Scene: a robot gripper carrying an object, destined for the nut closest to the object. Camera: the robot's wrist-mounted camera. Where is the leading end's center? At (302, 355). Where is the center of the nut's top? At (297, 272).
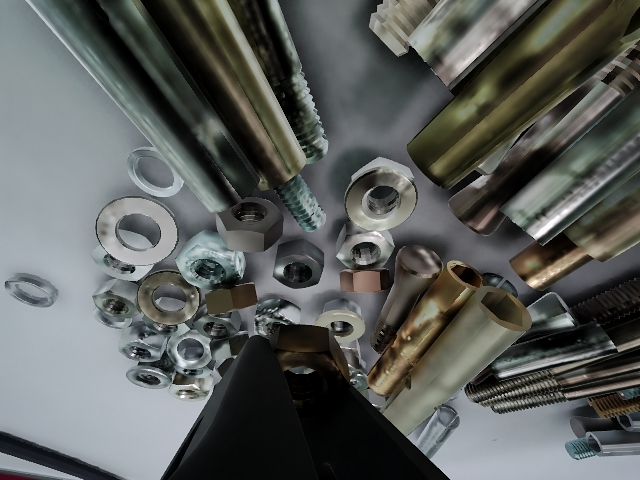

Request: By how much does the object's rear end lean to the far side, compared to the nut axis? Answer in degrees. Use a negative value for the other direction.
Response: -18
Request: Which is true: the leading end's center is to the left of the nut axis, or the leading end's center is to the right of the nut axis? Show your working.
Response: Leading end at (302, 355), nut at (297, 272)
Gap along the axis ≈ 24.4 mm
Pushed straight on, it lands at (307, 265)
Its miss has a component of 9.4 px right
Scale that way ≈ 3.89 px/mm
Offset = 9.4 / 3.89 = 2.4 mm
=> Right
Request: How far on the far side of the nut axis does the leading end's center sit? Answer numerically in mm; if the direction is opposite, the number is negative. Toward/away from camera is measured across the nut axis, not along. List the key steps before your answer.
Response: Leading end at (302, 355), nut at (297, 272)
Gap along the axis ≈ 24.4 mm
Pushed straight on, it lands at (307, 265)
Its miss has a component of 7.9 px to the near side
Scale that way ≈ 2.76 px/mm
Offset = 7.9 / 2.76 = 2.9 mm
=> -2.9
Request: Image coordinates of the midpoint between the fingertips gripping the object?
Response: (281, 379)
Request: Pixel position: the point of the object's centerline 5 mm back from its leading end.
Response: (301, 377)
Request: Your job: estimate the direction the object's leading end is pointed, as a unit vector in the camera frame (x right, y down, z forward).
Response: [-0.02, -0.37, 0.93]
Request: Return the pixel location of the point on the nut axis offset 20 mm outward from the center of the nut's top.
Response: (291, 342)
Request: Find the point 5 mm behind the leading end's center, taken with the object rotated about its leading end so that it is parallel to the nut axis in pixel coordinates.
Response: (300, 382)
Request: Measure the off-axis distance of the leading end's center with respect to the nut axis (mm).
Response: 3.7
